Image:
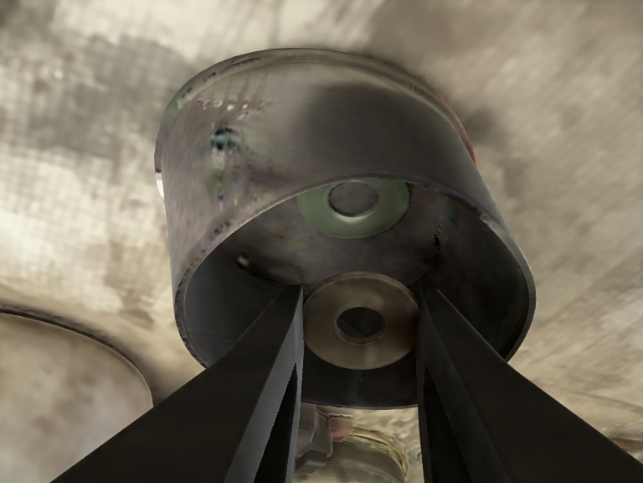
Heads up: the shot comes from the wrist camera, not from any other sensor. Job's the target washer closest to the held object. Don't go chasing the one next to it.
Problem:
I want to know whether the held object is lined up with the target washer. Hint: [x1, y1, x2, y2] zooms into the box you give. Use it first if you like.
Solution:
[220, 113, 590, 483]
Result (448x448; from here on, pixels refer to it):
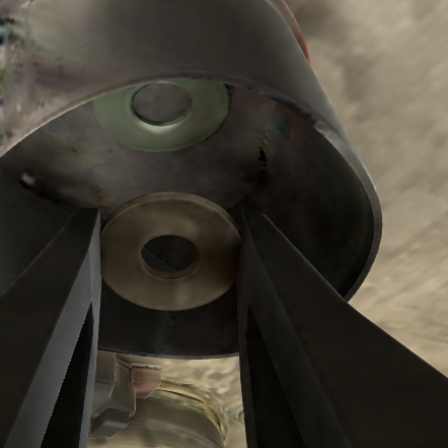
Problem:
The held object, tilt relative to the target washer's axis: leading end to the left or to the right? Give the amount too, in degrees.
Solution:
right, 1°
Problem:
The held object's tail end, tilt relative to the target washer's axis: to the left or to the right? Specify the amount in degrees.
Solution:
left, 1°
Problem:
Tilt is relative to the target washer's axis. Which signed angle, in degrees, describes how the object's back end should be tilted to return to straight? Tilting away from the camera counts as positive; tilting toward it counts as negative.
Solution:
+13°
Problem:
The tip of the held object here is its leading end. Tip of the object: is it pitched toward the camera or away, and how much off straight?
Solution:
Away, 13°
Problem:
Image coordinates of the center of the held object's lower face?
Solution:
(169, 249)
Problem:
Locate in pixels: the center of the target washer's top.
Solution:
(162, 105)
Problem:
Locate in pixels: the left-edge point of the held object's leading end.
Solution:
(96, 250)
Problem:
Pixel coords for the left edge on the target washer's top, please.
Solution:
(92, 108)
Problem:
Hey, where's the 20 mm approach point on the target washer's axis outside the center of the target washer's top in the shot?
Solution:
(164, 185)
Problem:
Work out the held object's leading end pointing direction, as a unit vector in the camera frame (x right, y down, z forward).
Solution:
[0.05, -0.56, 0.83]
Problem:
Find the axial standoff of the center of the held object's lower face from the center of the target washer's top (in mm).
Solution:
33.3 mm
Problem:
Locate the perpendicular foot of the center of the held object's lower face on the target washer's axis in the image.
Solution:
(166, 249)
